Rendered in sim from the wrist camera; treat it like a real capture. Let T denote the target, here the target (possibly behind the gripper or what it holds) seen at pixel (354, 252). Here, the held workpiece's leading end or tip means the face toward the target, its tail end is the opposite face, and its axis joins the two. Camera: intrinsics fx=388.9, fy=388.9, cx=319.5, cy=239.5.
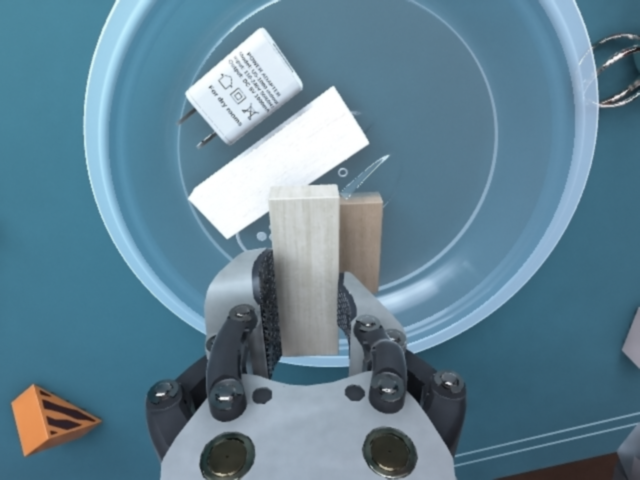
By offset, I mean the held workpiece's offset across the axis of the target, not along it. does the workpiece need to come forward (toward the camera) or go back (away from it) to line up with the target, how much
back, 6.6 mm
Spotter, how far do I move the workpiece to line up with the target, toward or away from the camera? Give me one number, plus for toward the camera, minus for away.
-6.6 mm
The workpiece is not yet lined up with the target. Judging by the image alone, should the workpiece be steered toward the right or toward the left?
Toward the right
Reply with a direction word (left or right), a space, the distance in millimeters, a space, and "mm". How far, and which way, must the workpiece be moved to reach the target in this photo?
right 26.0 mm
